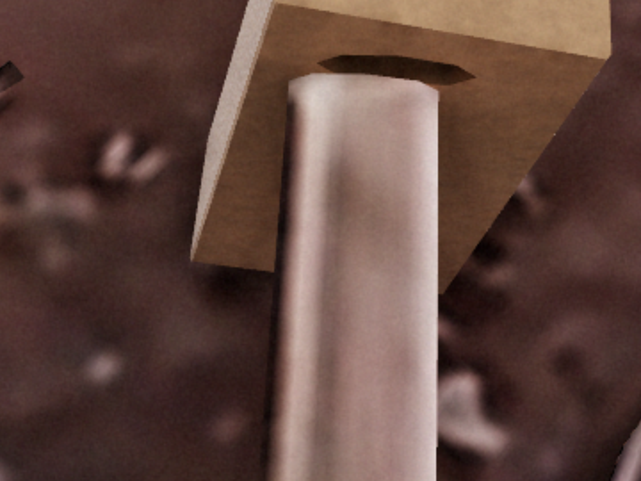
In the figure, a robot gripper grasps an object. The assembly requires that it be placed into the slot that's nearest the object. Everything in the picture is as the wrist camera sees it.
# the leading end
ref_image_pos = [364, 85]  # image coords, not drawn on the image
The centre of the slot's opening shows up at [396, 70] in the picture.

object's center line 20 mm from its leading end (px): [355, 288]
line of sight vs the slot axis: 60 deg
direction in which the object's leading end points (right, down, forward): [-0.02, -0.79, 0.61]
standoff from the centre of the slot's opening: 0.6 mm
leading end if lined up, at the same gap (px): [396, 76]
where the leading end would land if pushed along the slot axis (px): [364, 79]
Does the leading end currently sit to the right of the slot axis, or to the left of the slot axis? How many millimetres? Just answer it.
2.9 mm left
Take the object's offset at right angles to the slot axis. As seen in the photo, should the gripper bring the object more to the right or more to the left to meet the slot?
It should bring it more to the right.
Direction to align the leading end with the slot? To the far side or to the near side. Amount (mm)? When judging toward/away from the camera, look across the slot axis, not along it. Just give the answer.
2.2 mm to the near side
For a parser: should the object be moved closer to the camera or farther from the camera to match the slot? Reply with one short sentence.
It should be moved closer to the camera.
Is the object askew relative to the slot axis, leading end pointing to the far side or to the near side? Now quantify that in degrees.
1 deg to the far side
